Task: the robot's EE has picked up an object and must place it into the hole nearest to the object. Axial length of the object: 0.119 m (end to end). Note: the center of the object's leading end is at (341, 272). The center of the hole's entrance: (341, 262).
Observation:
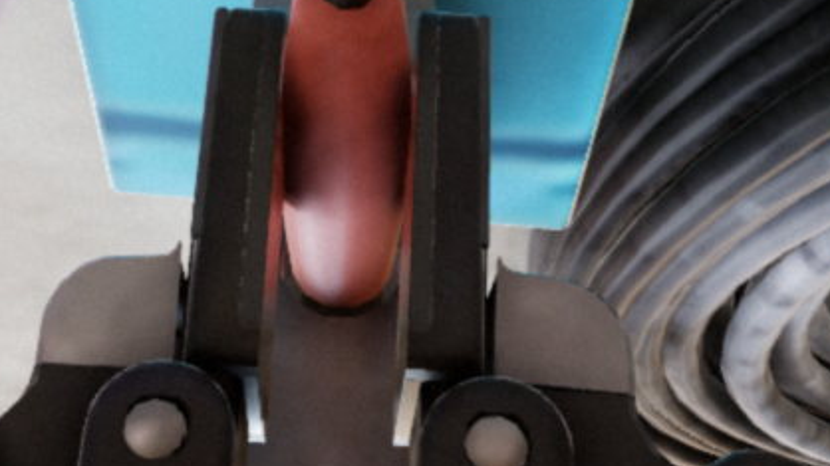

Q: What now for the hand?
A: Shift the object 2.4 mm away from the camera. Then push it straight in.

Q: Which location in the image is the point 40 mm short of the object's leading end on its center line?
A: (348, 64)

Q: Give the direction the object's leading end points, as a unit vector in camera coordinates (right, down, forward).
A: [0.00, 0.56, 0.83]

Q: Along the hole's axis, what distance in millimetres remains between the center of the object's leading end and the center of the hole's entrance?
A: 2.0 mm

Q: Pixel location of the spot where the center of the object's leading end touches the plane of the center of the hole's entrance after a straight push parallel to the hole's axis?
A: (341, 280)
